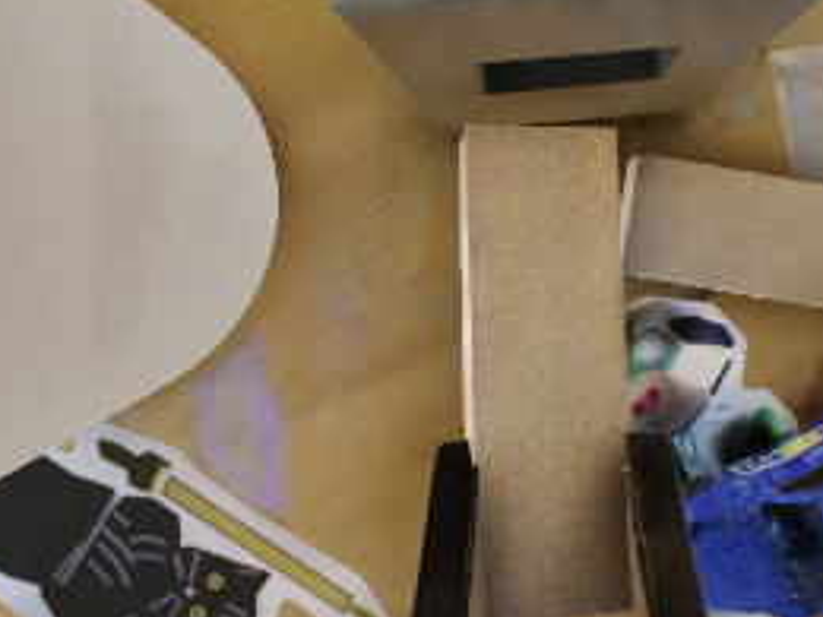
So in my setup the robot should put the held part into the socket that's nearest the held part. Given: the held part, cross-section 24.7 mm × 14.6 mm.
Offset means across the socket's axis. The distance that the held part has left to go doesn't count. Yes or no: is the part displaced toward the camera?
No
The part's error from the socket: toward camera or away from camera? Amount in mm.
Away from camera, 7.8 mm.
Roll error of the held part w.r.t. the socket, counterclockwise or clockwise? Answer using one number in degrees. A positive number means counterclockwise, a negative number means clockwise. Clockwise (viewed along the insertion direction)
-10
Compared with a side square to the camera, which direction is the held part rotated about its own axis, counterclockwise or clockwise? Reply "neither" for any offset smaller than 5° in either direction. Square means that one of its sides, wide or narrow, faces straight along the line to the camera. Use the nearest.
Clockwise
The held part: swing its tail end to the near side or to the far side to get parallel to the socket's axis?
Far side
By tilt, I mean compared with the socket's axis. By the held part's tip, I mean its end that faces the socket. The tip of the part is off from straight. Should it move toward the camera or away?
toward
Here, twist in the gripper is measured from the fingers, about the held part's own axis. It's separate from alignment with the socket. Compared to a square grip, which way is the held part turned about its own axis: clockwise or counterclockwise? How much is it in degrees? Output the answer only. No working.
Clockwise, 12°
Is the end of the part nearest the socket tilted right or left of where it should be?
right
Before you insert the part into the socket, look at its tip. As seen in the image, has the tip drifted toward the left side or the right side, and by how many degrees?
The right side, 4 degrees
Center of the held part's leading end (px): [535, 135]
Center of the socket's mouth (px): [576, 72]
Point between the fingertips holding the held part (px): [553, 472]
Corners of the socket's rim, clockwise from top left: [474, 63], [685, 45], [659, 79], [485, 95]
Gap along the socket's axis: 8.1 mm
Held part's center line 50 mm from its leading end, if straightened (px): [565, 430]
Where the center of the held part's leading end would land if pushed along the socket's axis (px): [530, 88]
